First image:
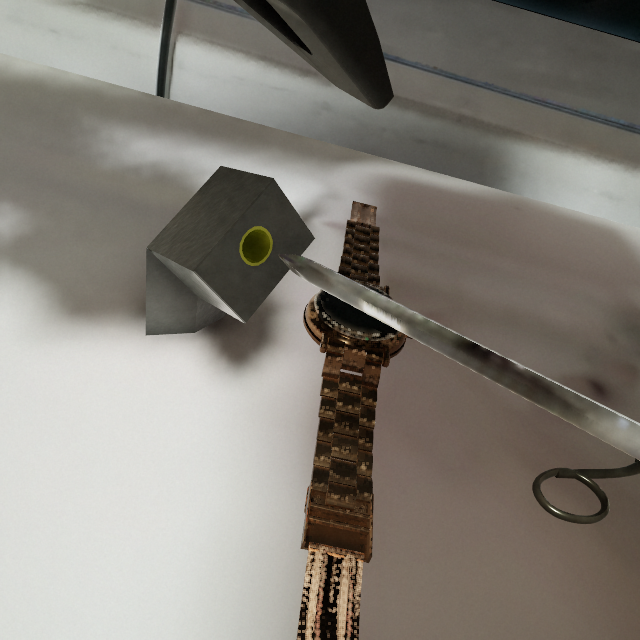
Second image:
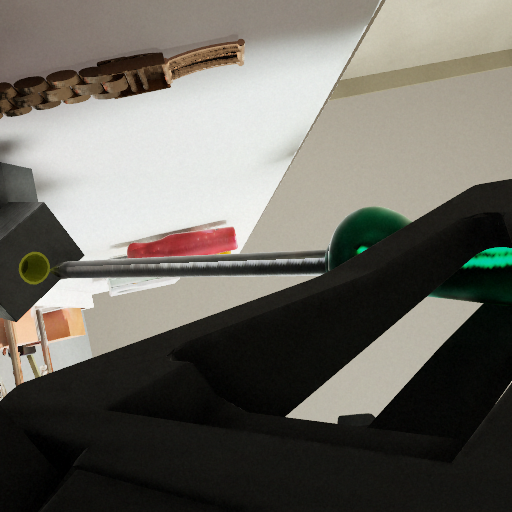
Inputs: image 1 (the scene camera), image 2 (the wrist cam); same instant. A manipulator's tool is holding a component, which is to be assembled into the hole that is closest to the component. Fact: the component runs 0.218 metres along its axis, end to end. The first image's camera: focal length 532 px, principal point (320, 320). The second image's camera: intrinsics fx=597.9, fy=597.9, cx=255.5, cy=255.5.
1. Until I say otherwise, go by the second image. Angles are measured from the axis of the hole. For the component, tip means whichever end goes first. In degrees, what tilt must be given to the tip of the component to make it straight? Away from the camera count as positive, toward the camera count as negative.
-2°
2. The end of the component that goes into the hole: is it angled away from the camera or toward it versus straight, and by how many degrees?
Away from the camera, 2°
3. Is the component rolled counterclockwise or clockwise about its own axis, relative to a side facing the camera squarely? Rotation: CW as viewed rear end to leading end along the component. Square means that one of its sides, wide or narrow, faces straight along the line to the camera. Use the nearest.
counterclockwise
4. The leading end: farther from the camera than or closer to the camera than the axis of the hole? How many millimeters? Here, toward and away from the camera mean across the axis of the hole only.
0.0 mm
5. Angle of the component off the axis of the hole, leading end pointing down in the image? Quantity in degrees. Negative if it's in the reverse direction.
5
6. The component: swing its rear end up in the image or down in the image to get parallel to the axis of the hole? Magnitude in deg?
down, 5°
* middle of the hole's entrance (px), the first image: (256, 246)
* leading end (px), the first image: (279, 255)
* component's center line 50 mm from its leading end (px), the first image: (426, 331)
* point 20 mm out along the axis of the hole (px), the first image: (301, 263)
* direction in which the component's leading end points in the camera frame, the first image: [-0.67, -0.40, 0.62]
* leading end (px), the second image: (49, 270)
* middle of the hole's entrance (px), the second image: (34, 268)
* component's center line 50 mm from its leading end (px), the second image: (136, 267)
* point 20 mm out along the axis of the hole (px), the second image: (64, 272)
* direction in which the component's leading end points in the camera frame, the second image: [-0.72, 0.03, 0.69]
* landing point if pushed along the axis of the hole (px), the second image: (34, 268)
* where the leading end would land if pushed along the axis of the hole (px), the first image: (256, 246)
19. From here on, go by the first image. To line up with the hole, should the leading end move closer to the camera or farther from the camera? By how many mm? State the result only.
0.0 mm
